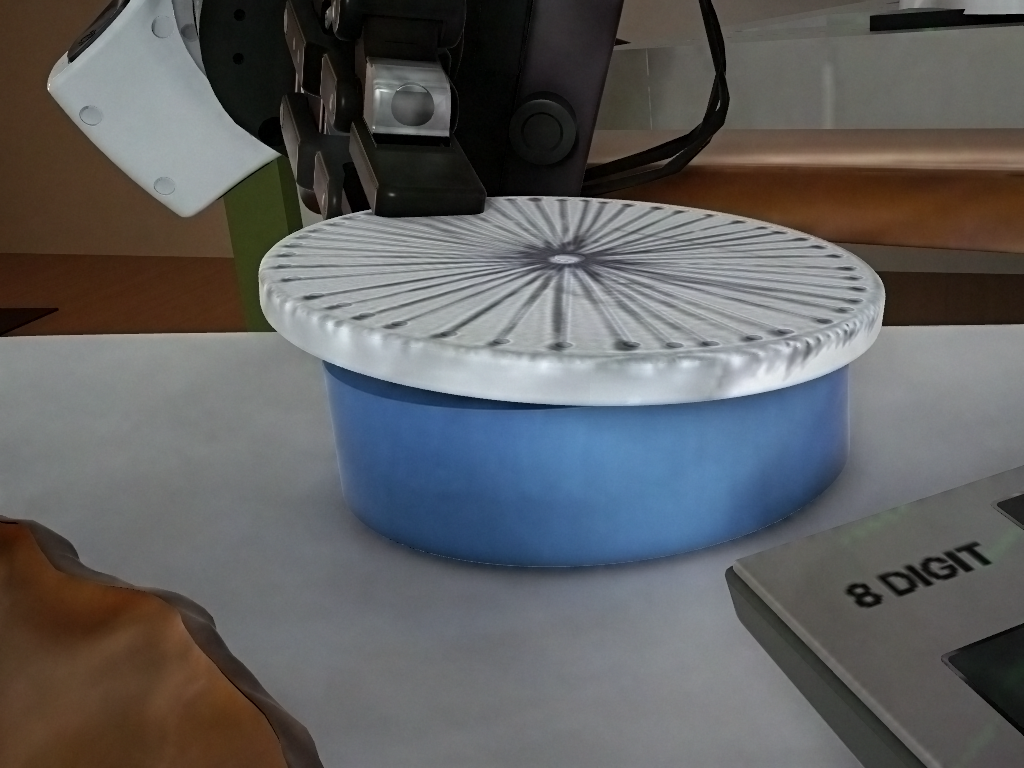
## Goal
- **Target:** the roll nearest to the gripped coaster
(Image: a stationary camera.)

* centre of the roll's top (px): (580, 320)
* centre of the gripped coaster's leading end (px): (567, 301)
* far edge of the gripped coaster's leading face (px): (563, 231)
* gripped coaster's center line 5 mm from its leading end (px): (569, 273)
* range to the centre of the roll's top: 22.1 cm
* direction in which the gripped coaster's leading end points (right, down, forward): [-0.02, 0.93, 0.35]
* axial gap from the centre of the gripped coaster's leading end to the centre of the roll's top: 8 mm
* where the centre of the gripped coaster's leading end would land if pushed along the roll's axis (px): (571, 345)
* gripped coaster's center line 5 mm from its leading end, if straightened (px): (565, 273)
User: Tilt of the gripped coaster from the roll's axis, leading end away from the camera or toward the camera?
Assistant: away
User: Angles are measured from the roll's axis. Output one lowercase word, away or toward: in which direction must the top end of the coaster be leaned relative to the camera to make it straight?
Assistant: away
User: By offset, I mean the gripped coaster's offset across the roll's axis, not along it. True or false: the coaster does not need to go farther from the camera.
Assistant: False
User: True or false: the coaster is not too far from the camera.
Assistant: True
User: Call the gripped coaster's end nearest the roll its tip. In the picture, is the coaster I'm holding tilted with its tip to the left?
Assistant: Yes
